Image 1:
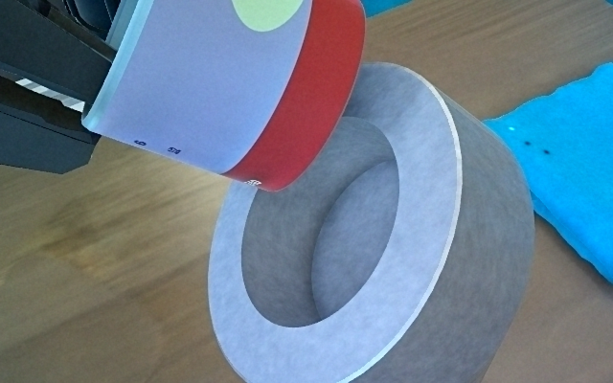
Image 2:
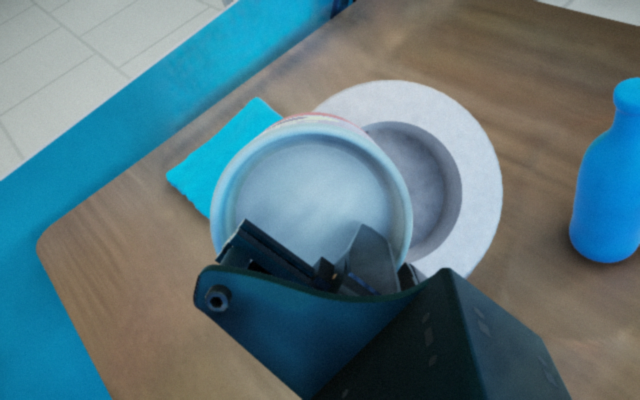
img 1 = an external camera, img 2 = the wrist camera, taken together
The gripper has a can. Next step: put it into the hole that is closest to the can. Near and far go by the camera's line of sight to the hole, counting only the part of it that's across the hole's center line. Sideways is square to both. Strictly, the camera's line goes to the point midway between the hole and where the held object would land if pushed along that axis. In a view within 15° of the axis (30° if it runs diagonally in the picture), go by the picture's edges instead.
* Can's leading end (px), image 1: (305, 93)
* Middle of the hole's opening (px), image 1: (311, 217)
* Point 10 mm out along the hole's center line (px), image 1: (287, 205)
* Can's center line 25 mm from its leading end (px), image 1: (230, 59)
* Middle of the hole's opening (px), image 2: (390, 193)
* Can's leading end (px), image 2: (314, 186)
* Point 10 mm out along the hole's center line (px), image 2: (394, 194)
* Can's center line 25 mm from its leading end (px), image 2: (312, 201)
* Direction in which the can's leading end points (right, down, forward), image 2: [0.01, -0.26, 0.97]
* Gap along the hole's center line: 13.1 mm
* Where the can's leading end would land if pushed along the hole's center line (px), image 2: (313, 186)
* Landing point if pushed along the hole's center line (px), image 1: (335, 112)
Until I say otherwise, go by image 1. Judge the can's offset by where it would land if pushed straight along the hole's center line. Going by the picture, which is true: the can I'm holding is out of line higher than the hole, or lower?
higher
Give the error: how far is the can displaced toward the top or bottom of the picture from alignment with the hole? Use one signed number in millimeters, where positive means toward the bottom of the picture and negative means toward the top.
-31.7 mm
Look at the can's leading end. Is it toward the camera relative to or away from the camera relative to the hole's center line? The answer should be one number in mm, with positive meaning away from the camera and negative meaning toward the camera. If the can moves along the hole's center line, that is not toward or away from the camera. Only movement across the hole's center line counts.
14.8
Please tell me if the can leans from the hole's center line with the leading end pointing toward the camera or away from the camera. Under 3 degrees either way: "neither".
Toward
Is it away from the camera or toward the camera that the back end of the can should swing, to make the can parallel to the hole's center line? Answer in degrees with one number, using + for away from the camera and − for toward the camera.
-12.6
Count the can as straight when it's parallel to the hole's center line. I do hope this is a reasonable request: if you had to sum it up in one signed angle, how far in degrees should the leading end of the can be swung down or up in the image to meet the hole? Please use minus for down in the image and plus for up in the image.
-5.6°
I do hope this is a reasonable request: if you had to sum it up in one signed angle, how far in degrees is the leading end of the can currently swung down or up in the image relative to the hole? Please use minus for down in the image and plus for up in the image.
+5.6°
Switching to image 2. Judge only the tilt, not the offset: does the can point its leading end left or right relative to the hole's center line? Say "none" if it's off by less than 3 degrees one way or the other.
none
